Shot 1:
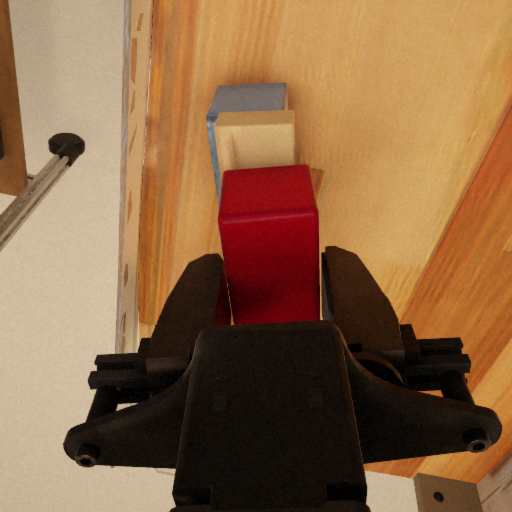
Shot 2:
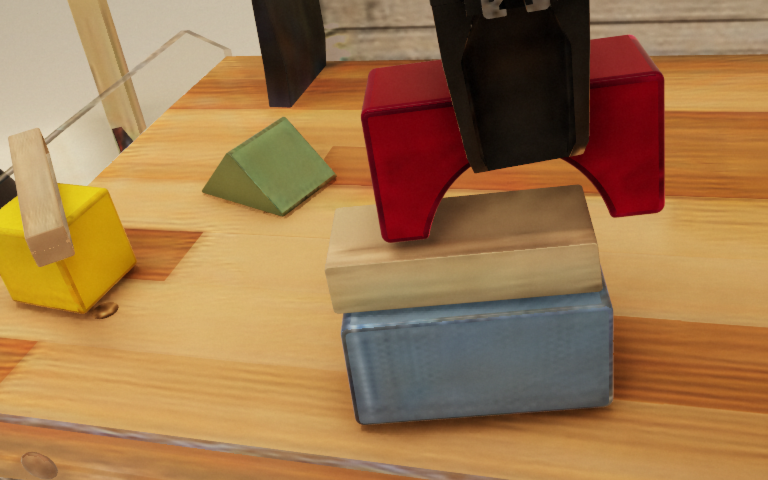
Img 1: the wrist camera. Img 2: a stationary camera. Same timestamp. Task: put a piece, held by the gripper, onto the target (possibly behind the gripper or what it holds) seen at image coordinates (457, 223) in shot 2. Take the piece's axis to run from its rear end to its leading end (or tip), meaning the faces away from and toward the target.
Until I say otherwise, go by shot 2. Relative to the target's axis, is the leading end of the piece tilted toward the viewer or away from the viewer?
Toward
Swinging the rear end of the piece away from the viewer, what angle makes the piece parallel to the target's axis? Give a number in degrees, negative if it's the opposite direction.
-5.6
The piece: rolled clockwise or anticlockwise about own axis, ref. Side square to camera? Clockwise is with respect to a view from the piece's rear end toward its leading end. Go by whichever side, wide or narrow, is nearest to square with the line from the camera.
Anticlockwise
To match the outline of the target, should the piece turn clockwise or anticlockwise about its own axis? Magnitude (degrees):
Clockwise, 1.0°
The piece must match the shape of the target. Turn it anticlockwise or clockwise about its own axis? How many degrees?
Clockwise, 1.0°
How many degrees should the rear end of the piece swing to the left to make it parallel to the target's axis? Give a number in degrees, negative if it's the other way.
-0.7
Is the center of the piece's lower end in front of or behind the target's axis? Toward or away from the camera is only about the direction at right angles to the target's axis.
Behind
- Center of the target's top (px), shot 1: (259, 205)
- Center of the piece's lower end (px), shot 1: (272, 239)
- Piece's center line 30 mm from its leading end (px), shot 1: (274, 293)
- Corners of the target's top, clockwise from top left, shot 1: (212, 126), (293, 123), (297, 271), (231, 270)
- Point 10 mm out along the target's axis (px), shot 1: (256, 221)
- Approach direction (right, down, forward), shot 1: [0.10, -0.61, 0.79]
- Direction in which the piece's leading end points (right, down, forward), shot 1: [0.00, -0.59, 0.81]
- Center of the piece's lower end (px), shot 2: (516, 201)
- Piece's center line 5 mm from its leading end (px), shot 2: (514, 181)
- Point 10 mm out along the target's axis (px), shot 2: (453, 185)
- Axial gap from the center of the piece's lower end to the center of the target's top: 1.8 mm
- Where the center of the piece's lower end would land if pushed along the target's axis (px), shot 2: (516, 208)
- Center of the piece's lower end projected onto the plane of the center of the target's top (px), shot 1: (272, 237)
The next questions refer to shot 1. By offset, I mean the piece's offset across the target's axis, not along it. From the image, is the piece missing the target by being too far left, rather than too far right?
No
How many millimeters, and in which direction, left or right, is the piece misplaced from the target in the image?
6.4 mm, right
